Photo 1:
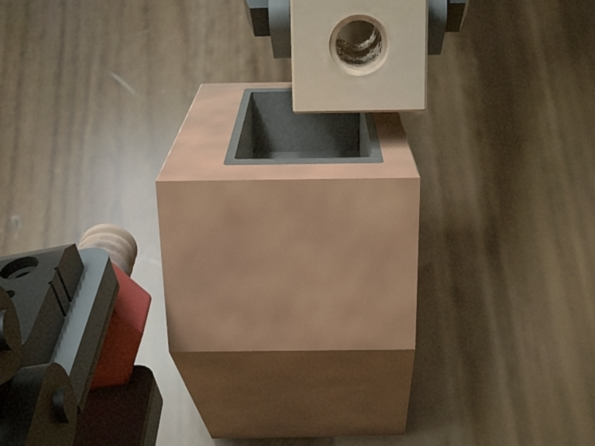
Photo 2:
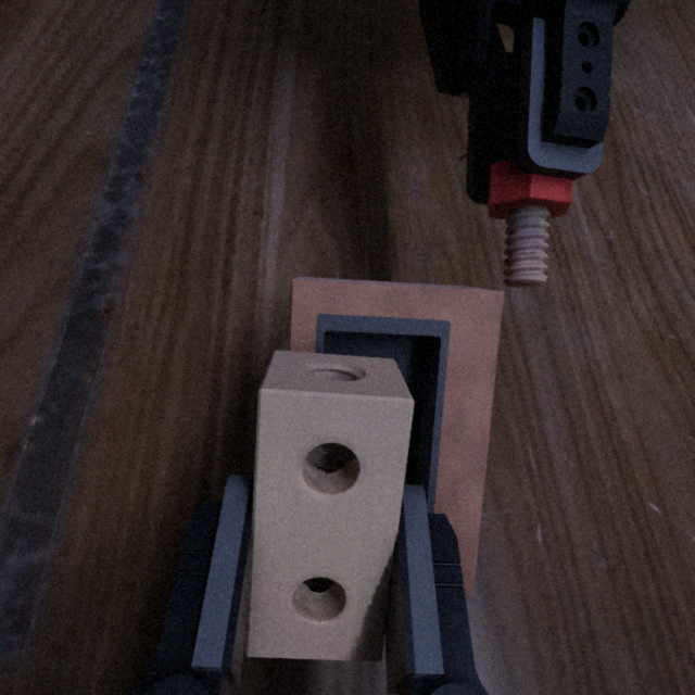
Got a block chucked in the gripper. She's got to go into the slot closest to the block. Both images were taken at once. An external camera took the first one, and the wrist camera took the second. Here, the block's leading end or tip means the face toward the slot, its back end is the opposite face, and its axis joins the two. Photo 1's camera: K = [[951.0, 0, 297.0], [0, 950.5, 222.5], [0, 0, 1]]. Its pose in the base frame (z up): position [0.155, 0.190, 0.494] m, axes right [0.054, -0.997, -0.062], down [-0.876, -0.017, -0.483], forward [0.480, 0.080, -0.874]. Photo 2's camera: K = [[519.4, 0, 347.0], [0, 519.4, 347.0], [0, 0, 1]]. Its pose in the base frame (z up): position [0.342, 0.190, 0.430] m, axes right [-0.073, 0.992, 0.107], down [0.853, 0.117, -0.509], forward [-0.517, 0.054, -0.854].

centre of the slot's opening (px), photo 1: (304,120)
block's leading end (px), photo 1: (357,92)
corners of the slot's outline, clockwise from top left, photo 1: (251,92), (359,90), (373,157), (234,159)
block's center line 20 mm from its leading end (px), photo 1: (356,12)
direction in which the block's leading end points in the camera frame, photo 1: [0.02, 0.96, 0.28]
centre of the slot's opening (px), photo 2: (375,448)
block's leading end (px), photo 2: (325,468)
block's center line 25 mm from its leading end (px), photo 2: (324,524)
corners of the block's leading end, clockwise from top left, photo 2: (273,349), (395,358), (370,573), (261,568)
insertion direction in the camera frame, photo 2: [-0.04, -0.15, 0.99]
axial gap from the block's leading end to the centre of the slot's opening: 6 mm
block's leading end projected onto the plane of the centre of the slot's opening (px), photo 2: (325,459)
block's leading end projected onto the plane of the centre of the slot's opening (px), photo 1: (357,115)

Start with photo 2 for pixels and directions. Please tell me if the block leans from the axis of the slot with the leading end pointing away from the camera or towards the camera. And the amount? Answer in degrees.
towards, 5°

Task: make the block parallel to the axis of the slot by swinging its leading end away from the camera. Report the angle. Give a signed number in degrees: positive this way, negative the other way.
5

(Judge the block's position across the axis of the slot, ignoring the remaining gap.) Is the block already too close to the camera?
No

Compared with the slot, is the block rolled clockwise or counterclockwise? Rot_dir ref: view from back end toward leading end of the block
clockwise

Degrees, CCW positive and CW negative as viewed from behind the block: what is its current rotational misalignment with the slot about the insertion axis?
-2°

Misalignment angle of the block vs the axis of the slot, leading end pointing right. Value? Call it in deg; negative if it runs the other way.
1

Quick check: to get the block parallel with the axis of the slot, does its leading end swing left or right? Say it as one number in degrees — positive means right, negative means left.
-1

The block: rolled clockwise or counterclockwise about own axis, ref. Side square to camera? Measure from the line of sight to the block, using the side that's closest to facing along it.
clockwise

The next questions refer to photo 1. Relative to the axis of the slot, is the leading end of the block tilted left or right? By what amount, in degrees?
0°
